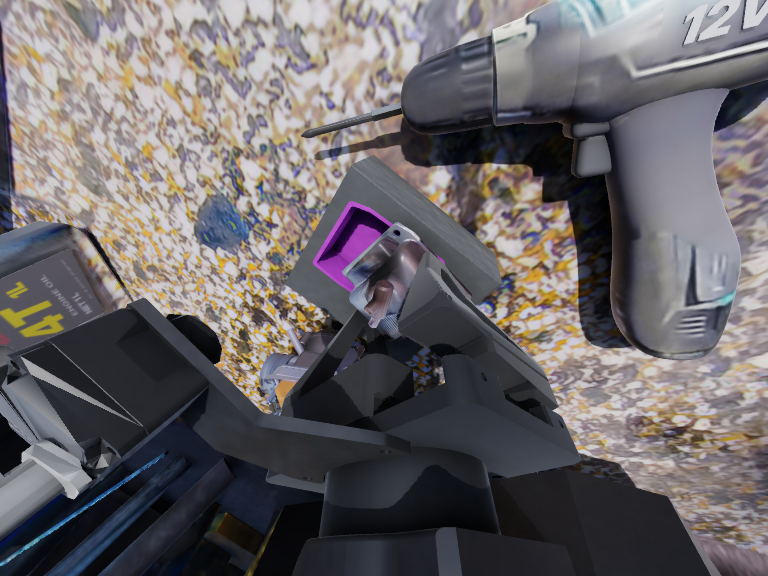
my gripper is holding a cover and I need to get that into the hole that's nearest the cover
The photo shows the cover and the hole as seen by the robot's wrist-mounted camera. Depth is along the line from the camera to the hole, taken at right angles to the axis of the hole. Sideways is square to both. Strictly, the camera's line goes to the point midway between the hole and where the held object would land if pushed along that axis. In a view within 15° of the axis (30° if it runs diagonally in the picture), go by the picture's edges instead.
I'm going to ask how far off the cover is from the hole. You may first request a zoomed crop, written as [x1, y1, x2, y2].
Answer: [230, 110, 560, 440]
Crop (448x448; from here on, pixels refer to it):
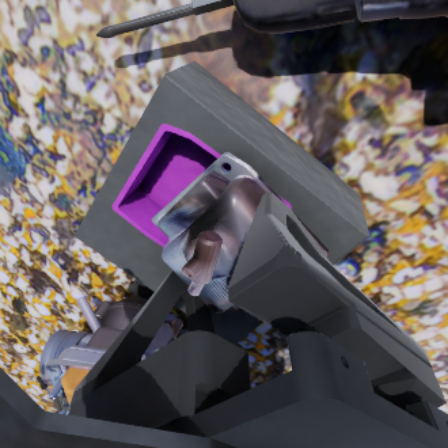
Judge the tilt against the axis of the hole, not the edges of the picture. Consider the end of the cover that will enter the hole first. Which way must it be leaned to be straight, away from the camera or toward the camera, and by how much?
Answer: Toward the camera, 2.2°
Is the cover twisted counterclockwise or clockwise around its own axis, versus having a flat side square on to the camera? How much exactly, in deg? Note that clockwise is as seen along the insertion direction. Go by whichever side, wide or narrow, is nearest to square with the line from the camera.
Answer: 24.1° clockwise
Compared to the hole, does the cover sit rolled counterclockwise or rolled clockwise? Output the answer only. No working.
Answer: Clockwise
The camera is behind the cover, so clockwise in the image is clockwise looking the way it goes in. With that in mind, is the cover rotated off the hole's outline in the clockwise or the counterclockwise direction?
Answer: It's rotated off in the clockwise direction.
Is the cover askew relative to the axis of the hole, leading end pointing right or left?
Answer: Right
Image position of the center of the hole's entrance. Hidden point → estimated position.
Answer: [197, 209]
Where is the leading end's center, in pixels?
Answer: [238, 234]
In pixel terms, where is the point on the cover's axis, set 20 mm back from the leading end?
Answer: [228, 254]
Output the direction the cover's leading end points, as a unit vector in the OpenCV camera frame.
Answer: [0.29, -0.45, 0.84]
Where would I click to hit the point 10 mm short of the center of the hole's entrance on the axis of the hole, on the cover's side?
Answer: [191, 218]
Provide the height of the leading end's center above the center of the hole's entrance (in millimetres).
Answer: 9
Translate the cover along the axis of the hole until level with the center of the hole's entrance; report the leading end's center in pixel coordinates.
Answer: [241, 225]
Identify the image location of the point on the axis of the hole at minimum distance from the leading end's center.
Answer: [192, 217]
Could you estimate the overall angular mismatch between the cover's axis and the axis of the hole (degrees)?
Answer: 4.9
